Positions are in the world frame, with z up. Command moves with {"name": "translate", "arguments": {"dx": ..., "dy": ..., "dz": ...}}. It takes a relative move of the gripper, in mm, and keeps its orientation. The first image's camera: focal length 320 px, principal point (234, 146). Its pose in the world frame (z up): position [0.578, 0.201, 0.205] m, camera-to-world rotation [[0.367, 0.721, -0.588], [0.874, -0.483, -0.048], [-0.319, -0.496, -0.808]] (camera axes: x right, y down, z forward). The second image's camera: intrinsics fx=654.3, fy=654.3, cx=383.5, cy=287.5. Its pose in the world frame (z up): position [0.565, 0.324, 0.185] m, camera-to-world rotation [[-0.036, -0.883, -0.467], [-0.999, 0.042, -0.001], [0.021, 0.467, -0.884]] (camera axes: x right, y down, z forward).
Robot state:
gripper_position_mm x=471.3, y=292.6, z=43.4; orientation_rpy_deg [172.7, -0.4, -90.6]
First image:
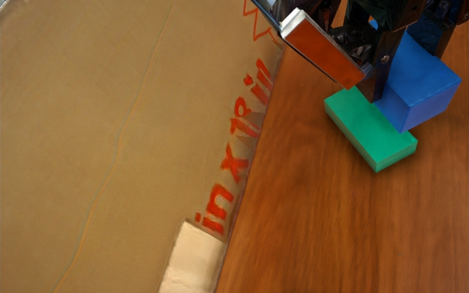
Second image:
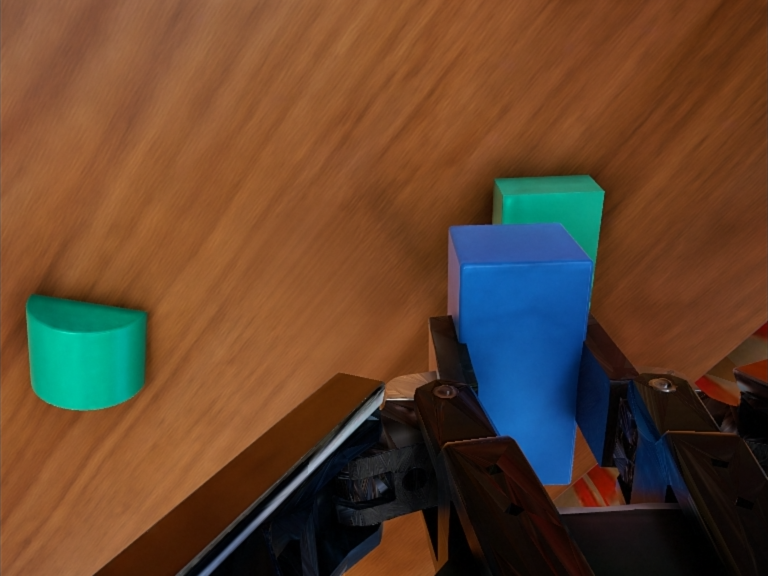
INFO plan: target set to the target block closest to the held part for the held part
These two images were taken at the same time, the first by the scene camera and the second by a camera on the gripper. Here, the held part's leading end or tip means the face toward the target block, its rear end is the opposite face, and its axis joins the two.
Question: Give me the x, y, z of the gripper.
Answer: x=471.3, y=292.6, z=43.4
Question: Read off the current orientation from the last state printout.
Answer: [172.7, -0.4, -90.6]
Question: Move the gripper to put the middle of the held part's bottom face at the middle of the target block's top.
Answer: {"name": "translate", "arguments": {"dx": 1.4, "dy": -16.6, "dz": -17.8}}
